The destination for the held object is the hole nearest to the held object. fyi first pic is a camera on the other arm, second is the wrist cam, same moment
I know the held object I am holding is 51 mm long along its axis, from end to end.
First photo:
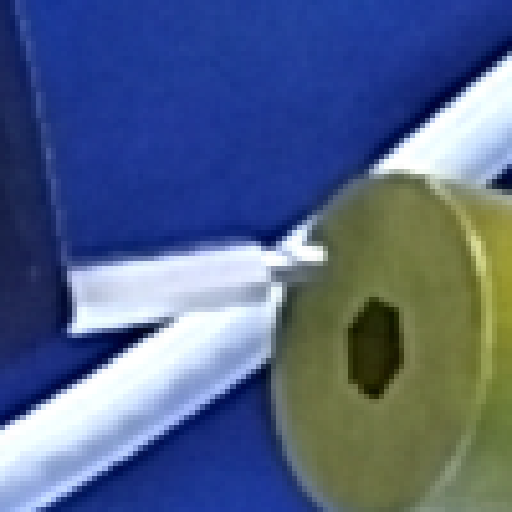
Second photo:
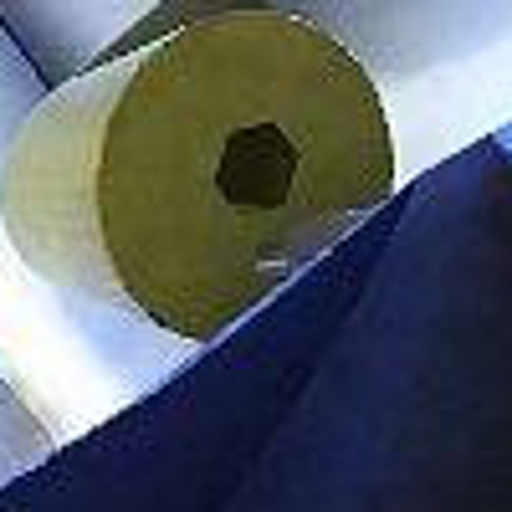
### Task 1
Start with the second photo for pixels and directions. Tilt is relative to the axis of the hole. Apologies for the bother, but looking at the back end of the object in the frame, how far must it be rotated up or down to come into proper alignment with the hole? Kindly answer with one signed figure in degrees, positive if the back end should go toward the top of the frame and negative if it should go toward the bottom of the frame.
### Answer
-10°

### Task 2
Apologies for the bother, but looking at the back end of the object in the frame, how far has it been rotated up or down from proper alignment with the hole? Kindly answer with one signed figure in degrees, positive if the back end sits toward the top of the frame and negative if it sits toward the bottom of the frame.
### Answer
+10°

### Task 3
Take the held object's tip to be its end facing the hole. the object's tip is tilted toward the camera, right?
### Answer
yes

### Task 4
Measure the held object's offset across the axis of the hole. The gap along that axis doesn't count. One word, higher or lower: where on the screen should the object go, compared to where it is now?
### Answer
higher

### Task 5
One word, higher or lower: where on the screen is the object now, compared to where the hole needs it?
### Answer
lower
